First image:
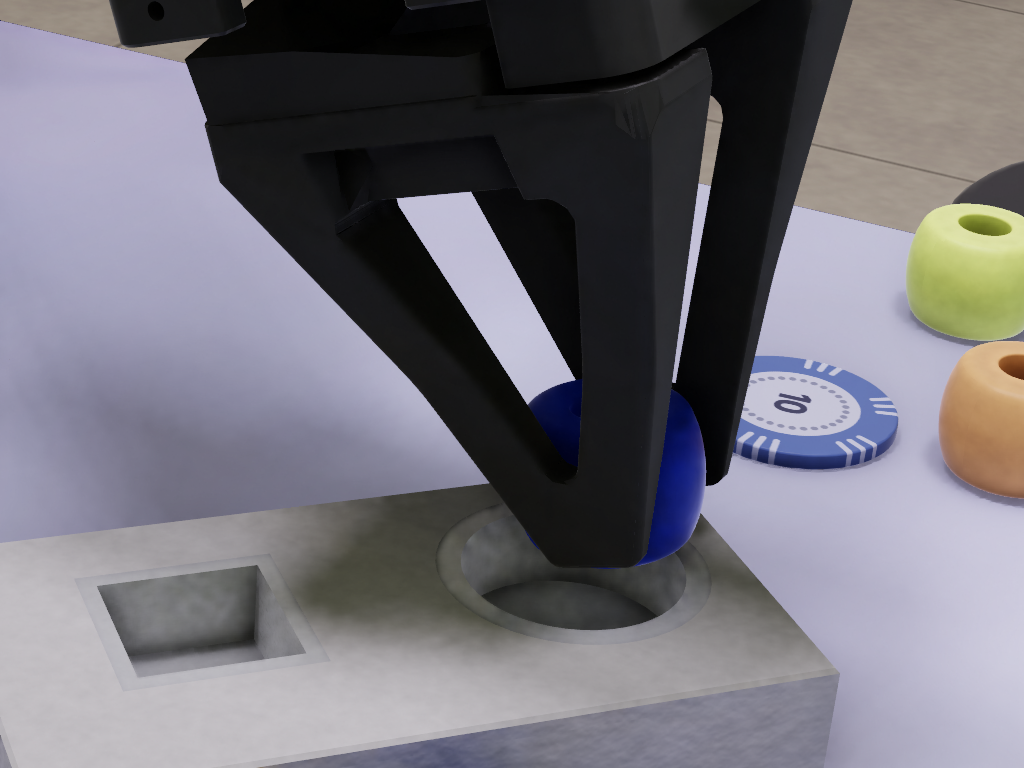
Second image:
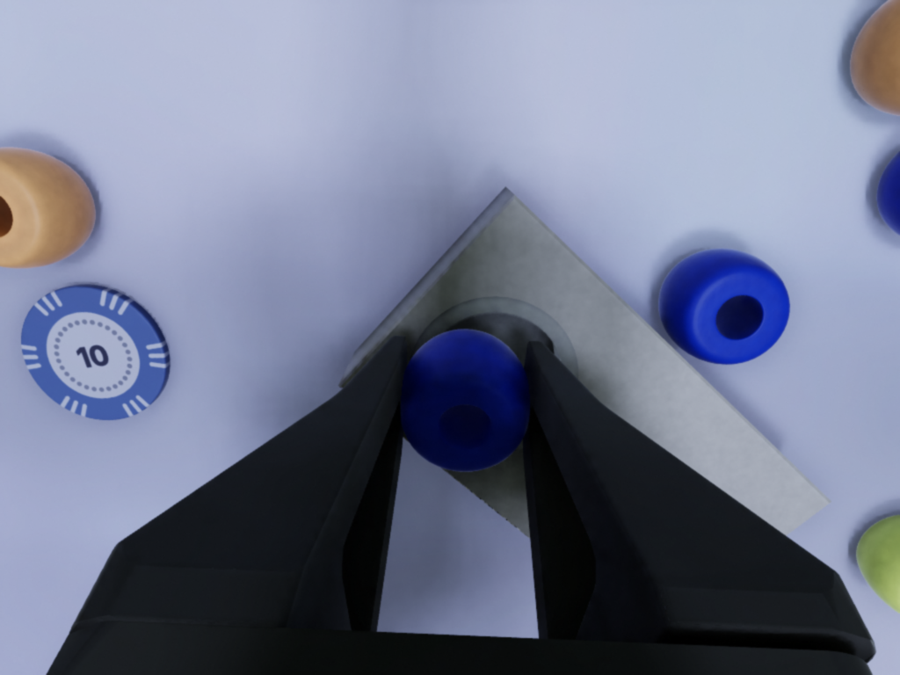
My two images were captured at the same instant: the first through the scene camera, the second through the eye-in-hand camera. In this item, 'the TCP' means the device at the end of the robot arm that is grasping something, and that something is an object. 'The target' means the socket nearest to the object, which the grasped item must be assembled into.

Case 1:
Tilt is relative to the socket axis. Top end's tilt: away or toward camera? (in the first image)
away
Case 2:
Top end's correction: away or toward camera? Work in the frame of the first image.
toward
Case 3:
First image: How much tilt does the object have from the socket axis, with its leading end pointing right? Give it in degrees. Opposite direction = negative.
8
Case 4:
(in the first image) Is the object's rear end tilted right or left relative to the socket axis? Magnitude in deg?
8 degrees left
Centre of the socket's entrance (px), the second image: (492, 379)
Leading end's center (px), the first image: (610, 535)
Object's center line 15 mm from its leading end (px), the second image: (464, 410)
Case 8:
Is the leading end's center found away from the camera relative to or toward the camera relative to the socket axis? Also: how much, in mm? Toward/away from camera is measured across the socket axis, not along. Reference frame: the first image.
5.5 mm away
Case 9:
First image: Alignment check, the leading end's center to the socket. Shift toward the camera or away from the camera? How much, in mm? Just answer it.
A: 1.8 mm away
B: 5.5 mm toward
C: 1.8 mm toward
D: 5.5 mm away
B
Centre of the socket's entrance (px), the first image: (573, 567)
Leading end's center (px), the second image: (464, 373)
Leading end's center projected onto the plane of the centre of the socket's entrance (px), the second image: (464, 368)
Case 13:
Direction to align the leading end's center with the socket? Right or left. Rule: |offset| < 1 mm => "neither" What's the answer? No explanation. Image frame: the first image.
Left
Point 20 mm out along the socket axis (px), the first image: (587, 448)
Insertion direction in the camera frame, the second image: [0.01, -0.32, 0.95]
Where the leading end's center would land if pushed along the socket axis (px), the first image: (608, 552)
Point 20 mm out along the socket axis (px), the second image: (498, 417)
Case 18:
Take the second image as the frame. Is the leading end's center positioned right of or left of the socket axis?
Left
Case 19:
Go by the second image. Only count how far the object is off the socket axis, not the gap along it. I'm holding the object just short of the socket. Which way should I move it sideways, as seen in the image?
Right.
